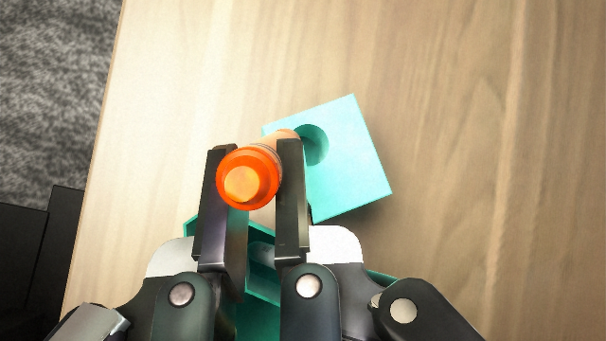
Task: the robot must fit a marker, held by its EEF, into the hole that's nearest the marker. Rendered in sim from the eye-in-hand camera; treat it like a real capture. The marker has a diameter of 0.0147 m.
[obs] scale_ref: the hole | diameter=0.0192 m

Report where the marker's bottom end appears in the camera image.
(285, 144)

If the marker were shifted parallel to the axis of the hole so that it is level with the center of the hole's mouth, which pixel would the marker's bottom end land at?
(284, 145)

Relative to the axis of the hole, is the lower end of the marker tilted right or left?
right

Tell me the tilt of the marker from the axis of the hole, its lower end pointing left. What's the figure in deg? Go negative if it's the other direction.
-8

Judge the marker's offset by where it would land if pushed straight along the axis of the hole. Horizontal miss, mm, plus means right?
-11 mm

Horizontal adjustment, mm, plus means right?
11 mm

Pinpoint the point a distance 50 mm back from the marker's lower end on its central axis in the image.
(273, 155)

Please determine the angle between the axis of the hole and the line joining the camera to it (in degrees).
10°

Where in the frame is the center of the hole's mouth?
(308, 145)

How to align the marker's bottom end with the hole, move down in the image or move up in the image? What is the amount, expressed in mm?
0 mm

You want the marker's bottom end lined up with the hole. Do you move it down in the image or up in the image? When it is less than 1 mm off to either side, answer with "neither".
neither

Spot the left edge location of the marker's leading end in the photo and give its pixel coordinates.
(269, 144)

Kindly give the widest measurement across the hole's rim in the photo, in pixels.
42 px

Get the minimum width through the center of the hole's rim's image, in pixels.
42 px

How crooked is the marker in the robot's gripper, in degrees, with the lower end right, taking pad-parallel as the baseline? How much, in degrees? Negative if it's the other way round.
-1

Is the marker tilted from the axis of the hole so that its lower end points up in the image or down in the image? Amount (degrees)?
up, 12°

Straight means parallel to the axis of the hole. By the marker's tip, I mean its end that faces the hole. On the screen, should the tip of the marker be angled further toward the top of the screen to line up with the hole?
No
